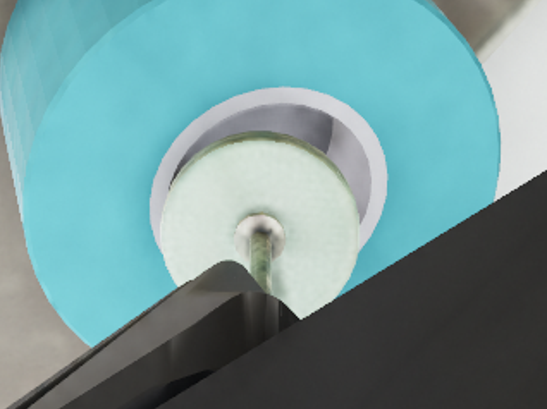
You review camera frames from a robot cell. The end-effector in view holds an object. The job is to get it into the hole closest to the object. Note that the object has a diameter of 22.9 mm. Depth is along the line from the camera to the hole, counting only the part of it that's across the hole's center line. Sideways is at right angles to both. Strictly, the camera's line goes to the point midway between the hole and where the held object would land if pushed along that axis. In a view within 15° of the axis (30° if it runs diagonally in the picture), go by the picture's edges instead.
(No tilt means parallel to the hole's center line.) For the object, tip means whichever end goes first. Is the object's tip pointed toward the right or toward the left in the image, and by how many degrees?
Toward the right, 7.9°
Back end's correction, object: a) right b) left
a
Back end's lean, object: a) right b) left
b
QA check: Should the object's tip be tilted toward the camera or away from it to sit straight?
The tip should be tilted 19.9° toward the camera.
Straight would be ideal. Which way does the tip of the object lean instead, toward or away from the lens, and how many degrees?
Away from the lens, 19.9°
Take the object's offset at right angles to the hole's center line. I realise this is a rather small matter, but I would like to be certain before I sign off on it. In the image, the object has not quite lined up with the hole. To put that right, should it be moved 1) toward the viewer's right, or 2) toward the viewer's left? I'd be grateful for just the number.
1
